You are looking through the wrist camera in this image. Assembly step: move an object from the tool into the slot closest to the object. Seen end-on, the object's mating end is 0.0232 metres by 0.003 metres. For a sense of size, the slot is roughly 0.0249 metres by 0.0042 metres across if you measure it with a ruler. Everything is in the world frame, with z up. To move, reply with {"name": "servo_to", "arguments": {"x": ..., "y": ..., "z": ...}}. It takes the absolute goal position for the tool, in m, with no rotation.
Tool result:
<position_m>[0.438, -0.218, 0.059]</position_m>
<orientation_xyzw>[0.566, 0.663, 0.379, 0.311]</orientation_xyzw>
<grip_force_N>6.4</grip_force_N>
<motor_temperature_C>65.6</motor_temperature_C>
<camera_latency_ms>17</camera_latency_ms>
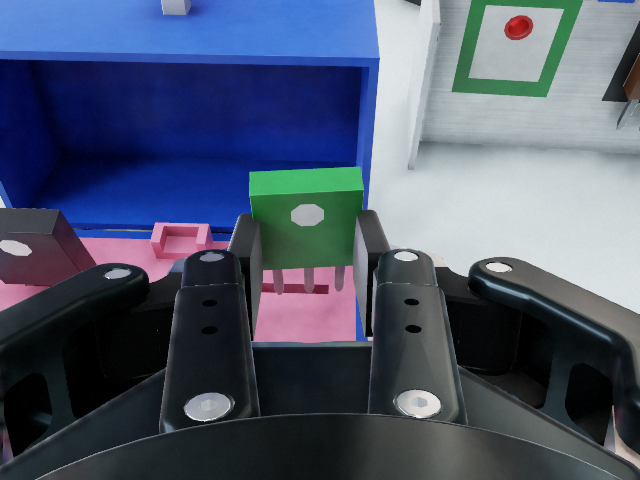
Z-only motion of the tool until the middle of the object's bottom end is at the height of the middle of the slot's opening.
{"name": "servo_to", "arguments": {"x": 0.438, "y": -0.218, "z": 0.051}}
